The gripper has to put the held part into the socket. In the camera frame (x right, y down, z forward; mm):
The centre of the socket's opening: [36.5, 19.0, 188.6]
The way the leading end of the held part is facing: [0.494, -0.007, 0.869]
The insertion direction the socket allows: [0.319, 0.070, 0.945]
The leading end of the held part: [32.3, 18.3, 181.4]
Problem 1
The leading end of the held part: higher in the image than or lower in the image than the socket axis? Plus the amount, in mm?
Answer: 0 mm
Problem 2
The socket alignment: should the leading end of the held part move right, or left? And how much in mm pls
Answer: 2 mm right
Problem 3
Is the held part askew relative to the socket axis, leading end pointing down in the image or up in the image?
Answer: up
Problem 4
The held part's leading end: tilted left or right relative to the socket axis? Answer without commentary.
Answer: right
